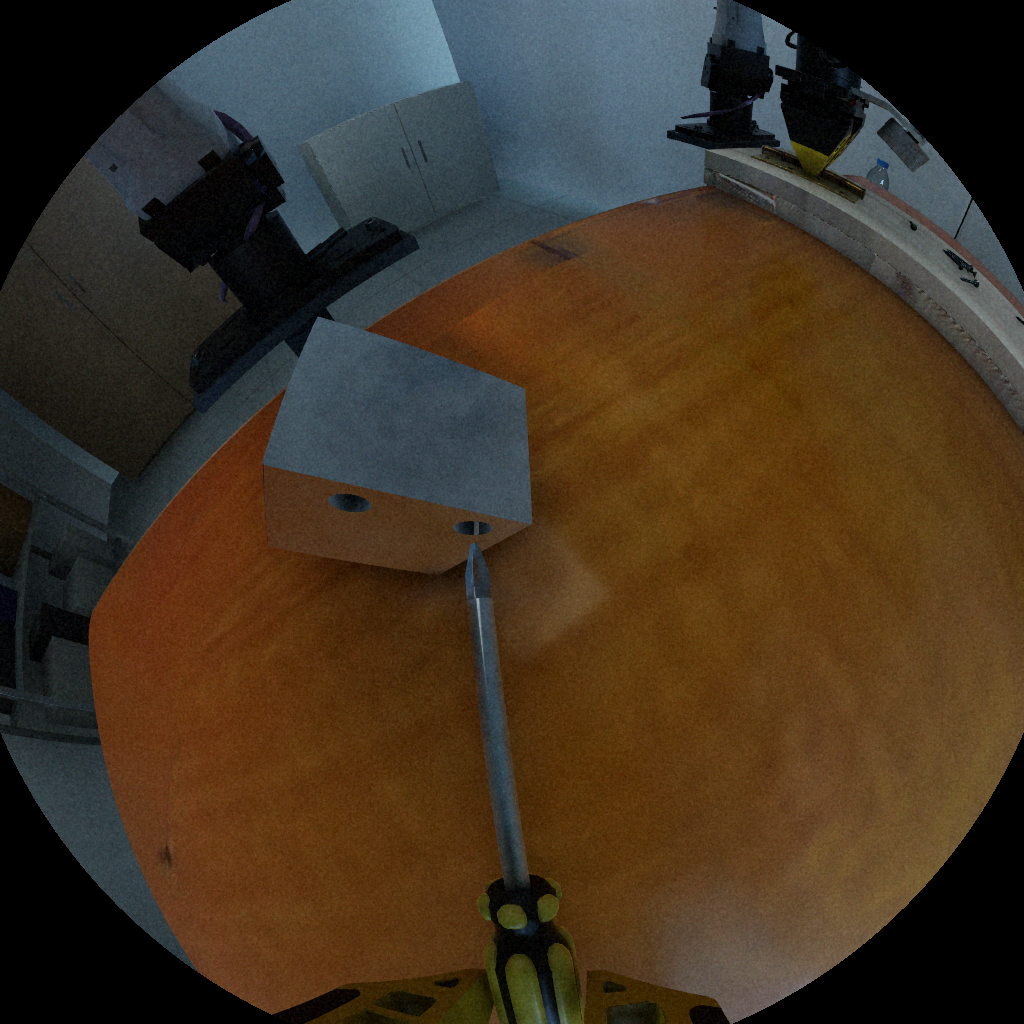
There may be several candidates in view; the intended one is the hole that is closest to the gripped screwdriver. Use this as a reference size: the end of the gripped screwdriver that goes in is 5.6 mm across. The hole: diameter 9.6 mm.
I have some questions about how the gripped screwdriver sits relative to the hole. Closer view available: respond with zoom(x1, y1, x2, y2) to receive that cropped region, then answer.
zoom(390, 480, 590, 680)
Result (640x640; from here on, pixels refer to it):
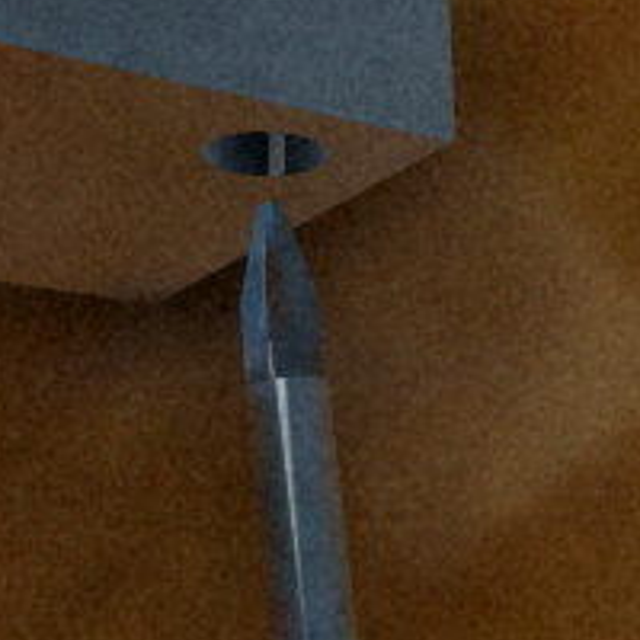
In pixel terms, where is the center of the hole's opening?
[264, 155]
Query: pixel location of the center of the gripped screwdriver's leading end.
[269, 203]
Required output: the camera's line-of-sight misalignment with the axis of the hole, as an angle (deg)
69
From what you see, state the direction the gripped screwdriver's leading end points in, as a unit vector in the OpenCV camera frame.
[-0.12, -0.92, 0.38]
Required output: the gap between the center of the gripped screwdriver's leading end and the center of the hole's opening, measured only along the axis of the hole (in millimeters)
6
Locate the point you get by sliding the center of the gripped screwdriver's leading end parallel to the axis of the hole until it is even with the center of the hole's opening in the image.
[269, 129]
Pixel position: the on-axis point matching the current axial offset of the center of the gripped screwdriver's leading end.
[264, 226]
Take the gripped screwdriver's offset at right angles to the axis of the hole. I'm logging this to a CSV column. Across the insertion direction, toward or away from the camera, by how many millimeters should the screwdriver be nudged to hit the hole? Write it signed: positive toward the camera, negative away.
-5
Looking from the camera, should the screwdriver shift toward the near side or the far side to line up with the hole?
Far side
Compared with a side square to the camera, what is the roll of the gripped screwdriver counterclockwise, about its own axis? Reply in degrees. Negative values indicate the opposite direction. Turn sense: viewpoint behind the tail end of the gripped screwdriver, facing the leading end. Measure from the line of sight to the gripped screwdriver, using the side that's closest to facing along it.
-29
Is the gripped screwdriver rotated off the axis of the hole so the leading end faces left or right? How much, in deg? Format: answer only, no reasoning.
5° left
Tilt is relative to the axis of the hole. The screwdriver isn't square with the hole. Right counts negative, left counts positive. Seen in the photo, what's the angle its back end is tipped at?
-5°
